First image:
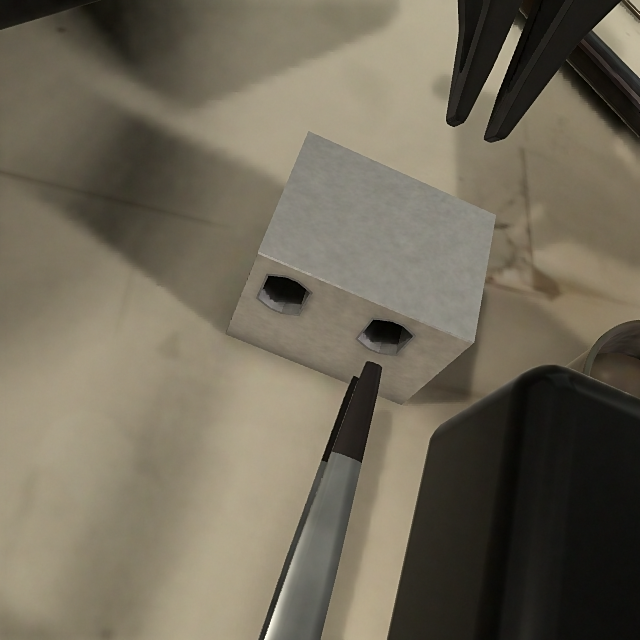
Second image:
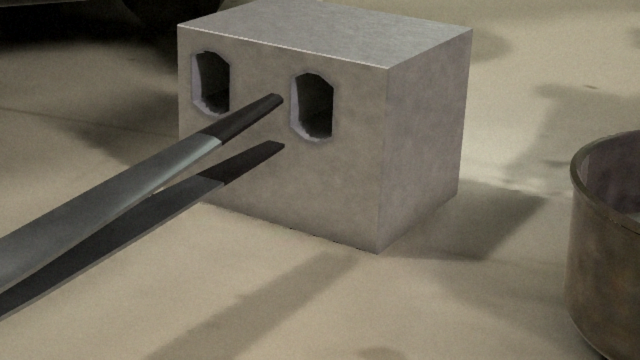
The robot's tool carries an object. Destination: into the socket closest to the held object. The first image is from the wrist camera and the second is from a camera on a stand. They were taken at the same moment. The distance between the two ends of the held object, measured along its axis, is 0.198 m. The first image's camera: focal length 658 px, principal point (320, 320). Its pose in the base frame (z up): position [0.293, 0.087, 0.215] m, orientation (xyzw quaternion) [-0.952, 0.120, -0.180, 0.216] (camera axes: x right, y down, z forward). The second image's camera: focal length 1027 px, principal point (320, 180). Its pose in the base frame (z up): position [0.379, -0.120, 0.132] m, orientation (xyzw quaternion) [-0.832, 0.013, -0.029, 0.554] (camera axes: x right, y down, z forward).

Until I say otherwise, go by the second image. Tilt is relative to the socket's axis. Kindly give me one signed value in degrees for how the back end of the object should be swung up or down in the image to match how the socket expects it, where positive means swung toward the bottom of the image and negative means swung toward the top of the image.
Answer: -3°
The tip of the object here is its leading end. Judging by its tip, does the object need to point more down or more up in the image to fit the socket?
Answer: down
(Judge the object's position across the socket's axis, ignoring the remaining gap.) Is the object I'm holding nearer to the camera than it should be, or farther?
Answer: It's farther than it should be.
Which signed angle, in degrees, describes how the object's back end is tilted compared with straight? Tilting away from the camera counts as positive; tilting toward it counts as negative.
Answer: +2°
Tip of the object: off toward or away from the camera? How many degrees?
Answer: Toward, 2°
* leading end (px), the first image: (366, 372)
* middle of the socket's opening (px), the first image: (384, 337)
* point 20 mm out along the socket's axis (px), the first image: (371, 391)
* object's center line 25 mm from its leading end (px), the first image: (345, 446)
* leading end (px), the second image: (276, 121)
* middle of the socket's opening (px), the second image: (311, 107)
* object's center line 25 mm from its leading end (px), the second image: (220, 153)
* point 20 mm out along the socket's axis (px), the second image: (271, 126)
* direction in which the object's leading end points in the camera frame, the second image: [0.53, -0.37, 0.77]
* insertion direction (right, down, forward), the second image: [0.52, -0.31, 0.79]
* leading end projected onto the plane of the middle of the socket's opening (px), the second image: (303, 108)
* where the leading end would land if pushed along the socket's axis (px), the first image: (376, 335)
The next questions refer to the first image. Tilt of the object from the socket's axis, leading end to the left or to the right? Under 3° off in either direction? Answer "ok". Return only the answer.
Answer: ok
